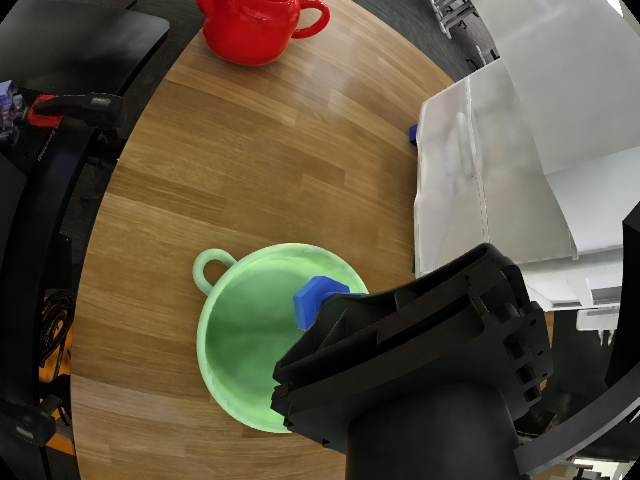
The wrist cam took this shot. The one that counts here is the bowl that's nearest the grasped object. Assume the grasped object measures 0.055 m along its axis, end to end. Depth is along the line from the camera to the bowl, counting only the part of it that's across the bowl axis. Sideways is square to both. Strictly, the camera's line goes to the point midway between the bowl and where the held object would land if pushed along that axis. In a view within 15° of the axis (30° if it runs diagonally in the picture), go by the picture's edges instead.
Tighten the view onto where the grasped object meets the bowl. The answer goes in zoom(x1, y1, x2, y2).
zoom(130, 80, 520, 470)
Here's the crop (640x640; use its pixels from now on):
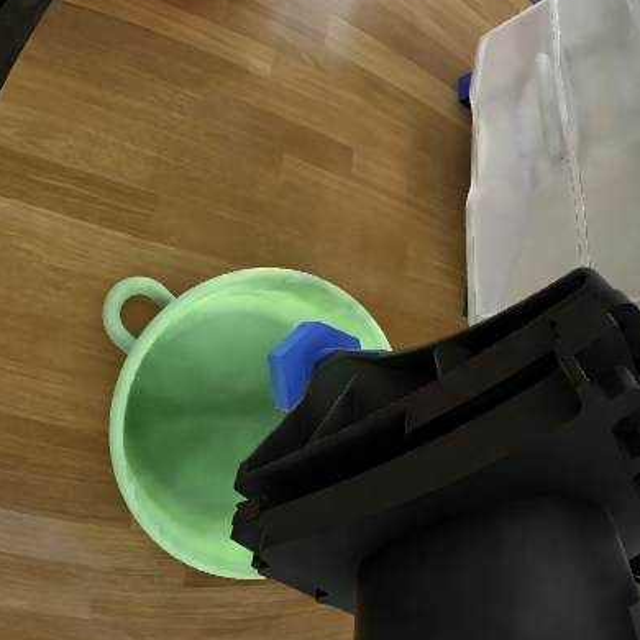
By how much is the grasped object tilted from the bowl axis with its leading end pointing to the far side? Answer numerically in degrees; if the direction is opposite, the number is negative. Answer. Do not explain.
-1
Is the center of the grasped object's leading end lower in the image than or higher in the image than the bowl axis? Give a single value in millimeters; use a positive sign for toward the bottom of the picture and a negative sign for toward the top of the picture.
-32.0
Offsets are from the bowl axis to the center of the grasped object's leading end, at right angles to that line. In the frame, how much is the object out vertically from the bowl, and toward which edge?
32.0 mm, toward the top edge
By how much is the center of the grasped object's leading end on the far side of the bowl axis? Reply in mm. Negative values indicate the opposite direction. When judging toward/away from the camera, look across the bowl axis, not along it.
6.7
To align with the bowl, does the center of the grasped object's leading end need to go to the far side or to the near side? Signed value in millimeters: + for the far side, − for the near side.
-6.7
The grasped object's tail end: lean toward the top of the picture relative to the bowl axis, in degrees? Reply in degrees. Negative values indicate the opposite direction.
0
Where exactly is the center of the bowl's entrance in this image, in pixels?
[280, 433]
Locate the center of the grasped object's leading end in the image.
[310, 372]
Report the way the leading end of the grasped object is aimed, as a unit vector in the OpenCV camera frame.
[-0.52, 0.15, 0.84]
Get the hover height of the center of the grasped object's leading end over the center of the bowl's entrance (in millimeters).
0.7 mm
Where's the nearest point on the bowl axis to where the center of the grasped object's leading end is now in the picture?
[281, 433]
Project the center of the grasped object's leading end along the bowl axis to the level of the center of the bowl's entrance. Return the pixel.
[309, 372]
